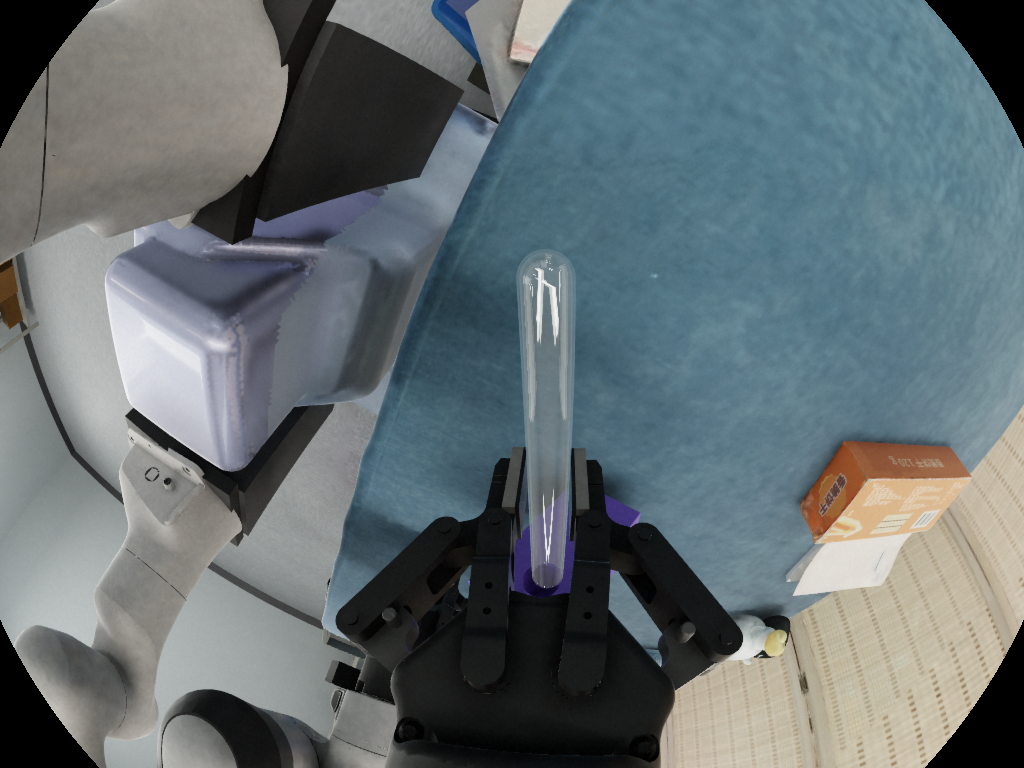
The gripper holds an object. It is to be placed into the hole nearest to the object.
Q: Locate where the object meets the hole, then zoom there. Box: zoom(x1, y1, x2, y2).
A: zoom(460, 500, 590, 630)
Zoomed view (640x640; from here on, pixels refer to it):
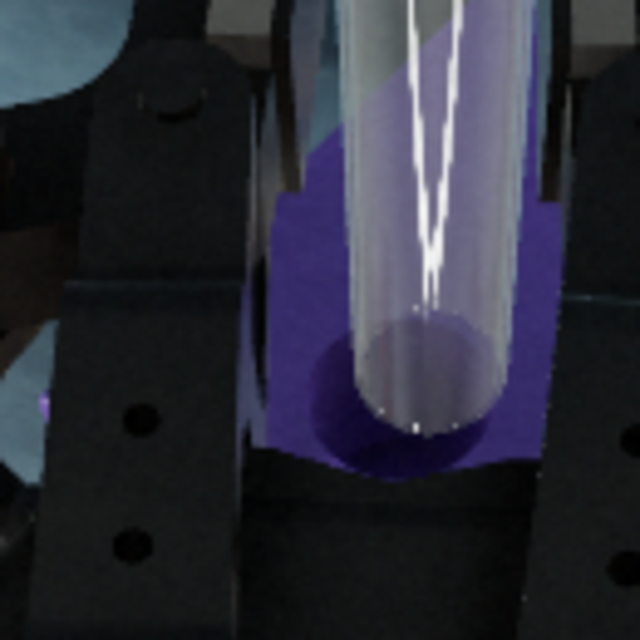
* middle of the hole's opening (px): [400, 396]
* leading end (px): [430, 370]
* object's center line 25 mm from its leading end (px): [432, 272]
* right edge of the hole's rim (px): [495, 393]
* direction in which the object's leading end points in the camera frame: [0.06, 0.84, 0.54]
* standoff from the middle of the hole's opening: 6 mm
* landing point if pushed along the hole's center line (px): [430, 392]
